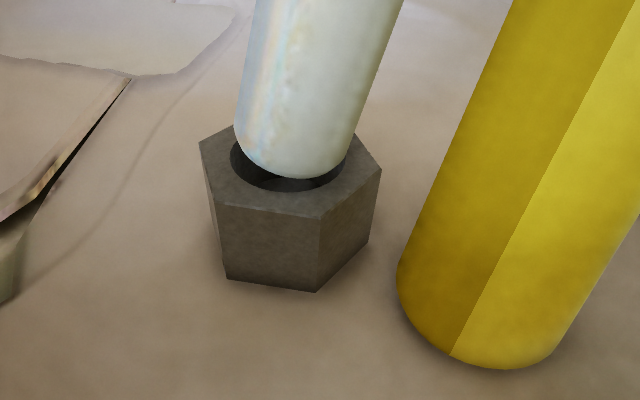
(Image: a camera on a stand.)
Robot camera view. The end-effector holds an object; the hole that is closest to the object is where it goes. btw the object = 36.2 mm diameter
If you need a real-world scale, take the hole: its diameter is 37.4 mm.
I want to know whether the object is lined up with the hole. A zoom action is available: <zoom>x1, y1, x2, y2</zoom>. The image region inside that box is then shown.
<zoom>90, 0, 450, 360</zoom>
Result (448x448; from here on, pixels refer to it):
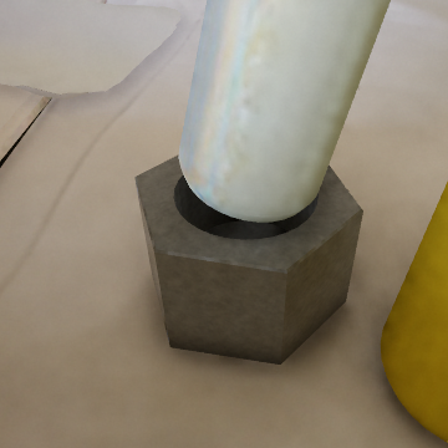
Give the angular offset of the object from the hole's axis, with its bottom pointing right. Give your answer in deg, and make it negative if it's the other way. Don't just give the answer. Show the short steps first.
Bottom at (248, 175)
30 mm back along its center line: (278, 70)
If it were straight, that would be at (249, 60)
The difference has a component of 29.2 px right
At about 4.63 px/mm, that's 29.2 / 4.63 = 6.3 mm
Its tail end leans asin(6.3 / 30) = 12° that way, so its bottom points left
Final answer: -12
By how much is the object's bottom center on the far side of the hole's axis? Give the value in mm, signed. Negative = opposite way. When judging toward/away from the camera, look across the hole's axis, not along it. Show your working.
Bottom at (248, 175), hole at (246, 192)
Gap along the axis ≈ 4.9 mm
Pushed straight in, it lands at (248, 190)
Its miss has a component of 1.4 px away from the camera
Scale that way ≈ 2.27 px/mm
Offset = 1.4 / 2.27 = 0.6 mm
Final answer: +0.6
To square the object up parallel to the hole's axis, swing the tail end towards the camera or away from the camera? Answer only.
away
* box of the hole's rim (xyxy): [174, 153, 318, 239]
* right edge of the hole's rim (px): (318, 192)
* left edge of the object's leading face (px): (180, 163)
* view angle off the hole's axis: 54°
